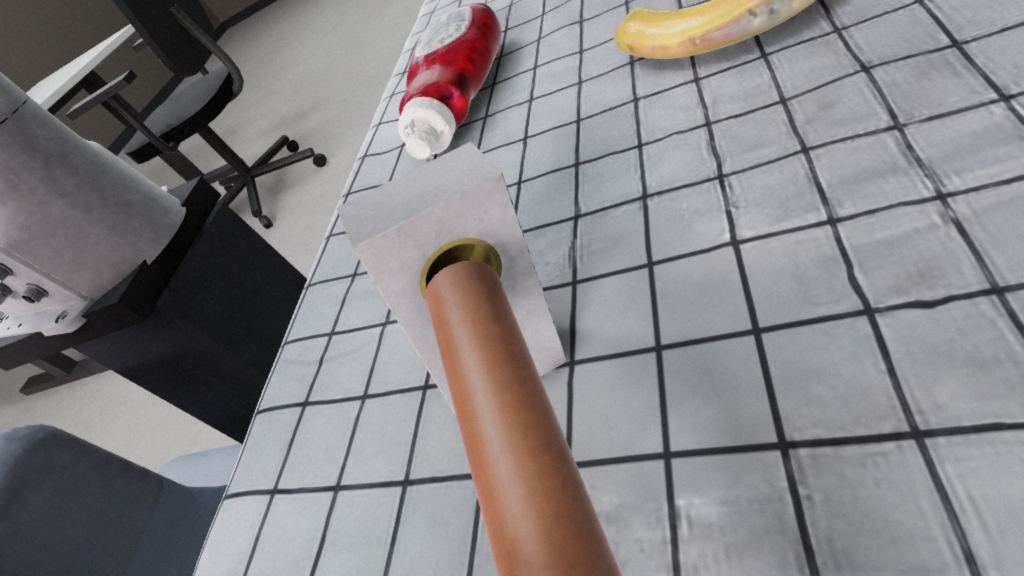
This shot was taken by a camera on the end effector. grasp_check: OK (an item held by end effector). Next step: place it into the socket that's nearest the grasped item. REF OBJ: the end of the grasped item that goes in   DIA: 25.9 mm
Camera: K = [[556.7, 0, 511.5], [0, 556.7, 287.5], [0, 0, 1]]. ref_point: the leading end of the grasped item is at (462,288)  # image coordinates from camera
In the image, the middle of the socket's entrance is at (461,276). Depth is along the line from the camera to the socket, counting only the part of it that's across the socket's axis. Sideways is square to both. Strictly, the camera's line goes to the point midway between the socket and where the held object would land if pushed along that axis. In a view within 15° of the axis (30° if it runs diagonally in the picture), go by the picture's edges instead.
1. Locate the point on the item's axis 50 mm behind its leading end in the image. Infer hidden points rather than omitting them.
(503,408)
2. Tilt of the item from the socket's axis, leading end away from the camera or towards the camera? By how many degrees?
towards, 5°
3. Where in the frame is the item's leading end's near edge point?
(446,264)
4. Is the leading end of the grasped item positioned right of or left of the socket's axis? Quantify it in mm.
left, 2 mm
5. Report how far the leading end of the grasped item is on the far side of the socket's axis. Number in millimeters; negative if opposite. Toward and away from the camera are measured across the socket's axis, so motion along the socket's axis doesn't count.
-3
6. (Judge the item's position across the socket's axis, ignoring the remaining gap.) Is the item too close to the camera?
Yes.
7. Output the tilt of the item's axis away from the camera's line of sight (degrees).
45°
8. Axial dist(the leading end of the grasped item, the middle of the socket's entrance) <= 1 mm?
no
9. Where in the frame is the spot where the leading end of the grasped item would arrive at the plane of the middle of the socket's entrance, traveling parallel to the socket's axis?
(453,274)
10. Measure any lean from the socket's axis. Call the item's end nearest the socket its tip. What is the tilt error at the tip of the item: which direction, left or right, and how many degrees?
Right, 10°
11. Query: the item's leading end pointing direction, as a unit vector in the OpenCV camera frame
[-0.29, -0.66, 0.69]
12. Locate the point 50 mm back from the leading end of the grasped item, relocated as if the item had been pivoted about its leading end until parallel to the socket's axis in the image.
(524,385)
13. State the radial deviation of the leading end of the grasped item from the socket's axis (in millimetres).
3 mm
